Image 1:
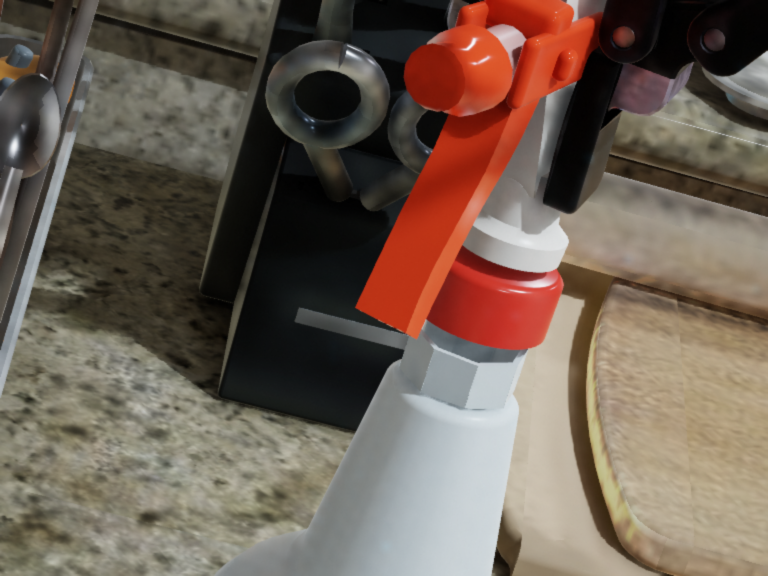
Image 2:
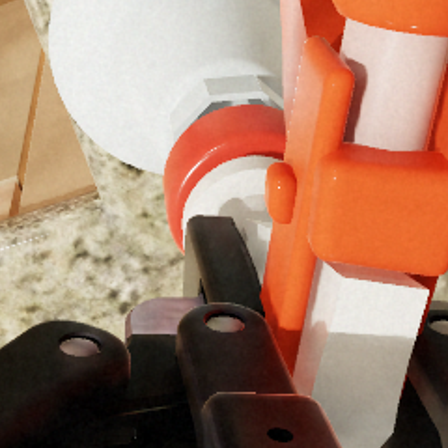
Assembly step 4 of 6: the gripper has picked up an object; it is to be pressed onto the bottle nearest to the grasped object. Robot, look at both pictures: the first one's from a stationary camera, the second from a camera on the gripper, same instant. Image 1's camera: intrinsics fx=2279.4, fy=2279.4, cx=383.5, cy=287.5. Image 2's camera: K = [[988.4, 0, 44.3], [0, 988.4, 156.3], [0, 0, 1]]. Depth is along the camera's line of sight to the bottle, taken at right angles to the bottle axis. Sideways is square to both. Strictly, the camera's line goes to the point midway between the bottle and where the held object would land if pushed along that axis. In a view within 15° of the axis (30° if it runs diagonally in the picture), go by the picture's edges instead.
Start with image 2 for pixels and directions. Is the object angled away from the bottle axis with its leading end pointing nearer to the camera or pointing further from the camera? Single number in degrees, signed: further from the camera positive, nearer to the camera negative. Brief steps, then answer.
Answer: If it were straight, the object would be seen about 25° from end-on
It's seen about 27° from end-on
Its back end leans 27 - 25 = 2° further from the camera, so its leading end points nearer to the camera
So: -2
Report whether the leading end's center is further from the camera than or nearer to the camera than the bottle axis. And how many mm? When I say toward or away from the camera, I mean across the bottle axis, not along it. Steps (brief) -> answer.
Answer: Image 2: leading end at [244, 179], bottle at [237, 152]
Image 1: leading end at [477, 313], bottle at [470, 336]
Let g be the gap along the axis, d the offset away from image 2's camera, and s the offset to the right in image 2
s ≈ -0.5 mm
In image 2 it looks 5.7 mm out along the axis: 0.39 g + 0.92 d = 5.7
In image 1 it looks 5.4 mm out along the axis: 0.9 g + 0.42 d - 0.07 s = 5.4
Solving: g = 3.8 mm, d = 4.6 mm
So: Further, 4.6 mm
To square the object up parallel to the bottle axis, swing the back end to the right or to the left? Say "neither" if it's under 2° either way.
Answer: neither
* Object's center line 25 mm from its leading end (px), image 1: [510, 216]
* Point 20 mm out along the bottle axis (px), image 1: [495, 260]
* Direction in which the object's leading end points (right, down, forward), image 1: [-0.29, 0.88, 0.38]
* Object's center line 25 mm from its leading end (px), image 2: [262, 239]
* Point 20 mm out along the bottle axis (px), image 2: [251, 192]
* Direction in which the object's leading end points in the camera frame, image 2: [0.05, -0.41, 0.91]
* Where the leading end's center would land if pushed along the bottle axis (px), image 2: [241, 172]
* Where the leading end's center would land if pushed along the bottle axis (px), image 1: [472, 328]
